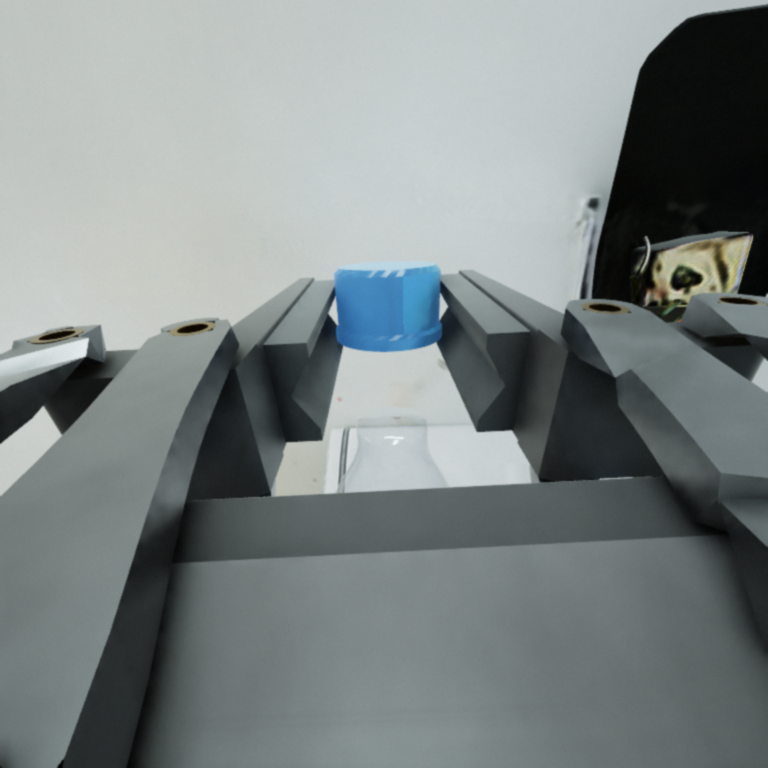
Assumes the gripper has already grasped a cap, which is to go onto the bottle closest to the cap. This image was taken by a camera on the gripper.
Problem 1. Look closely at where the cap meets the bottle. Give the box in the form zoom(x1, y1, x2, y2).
zoom(230, 180, 560, 510)
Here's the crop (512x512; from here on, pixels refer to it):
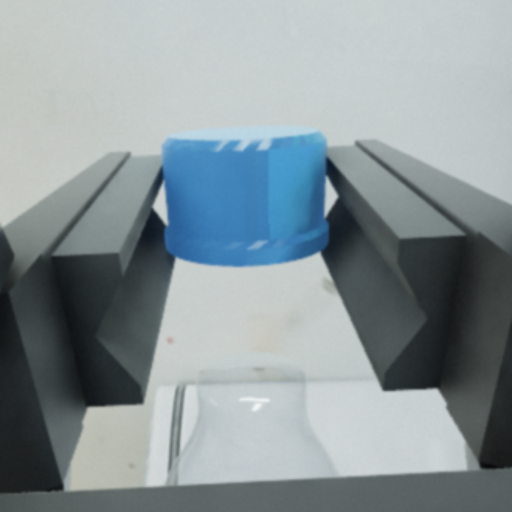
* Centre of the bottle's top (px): (251, 377)
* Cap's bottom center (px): (246, 240)
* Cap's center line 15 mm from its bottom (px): (244, 164)
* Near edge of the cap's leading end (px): (247, 267)
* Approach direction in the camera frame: [0.04, 0.91, 0.42]
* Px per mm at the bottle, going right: 4.3
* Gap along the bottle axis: 34 mm
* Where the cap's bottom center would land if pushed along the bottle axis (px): (251, 383)
